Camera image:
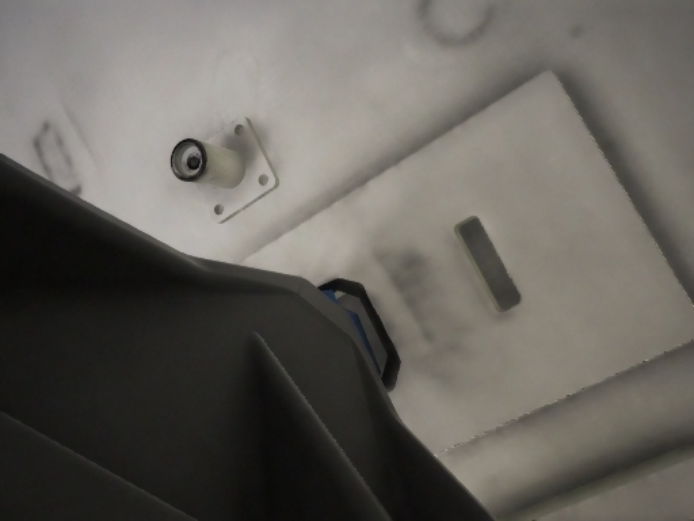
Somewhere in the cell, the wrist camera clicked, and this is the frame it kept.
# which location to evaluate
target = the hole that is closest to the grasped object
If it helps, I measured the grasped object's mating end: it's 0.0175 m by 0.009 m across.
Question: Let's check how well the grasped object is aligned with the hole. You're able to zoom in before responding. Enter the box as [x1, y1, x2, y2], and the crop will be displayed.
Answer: [280, 260, 470, 450]
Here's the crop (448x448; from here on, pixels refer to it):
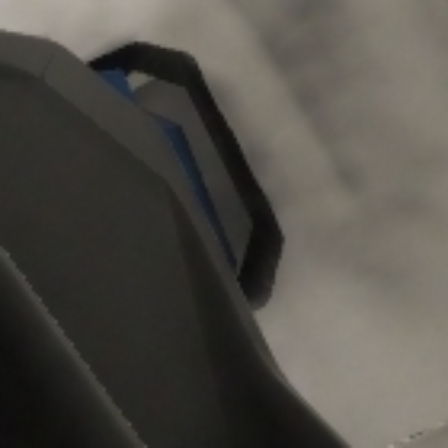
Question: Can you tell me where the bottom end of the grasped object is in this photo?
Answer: (158, 215)
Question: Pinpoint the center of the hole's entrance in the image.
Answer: (167, 183)
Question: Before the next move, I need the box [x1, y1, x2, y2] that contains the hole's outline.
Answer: [68, 72, 250, 309]
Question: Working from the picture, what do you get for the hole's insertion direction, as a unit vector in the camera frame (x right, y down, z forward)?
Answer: [0.39, 0.01, 0.92]
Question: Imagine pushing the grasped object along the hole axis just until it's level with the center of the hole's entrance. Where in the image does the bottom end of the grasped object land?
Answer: (178, 209)
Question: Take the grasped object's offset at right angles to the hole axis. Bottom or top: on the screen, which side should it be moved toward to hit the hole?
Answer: top
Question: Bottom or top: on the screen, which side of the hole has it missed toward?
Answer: bottom
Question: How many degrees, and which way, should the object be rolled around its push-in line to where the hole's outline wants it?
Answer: 5° counterclockwise.
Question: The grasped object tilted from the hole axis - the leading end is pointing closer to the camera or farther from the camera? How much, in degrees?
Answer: Farther, 1°
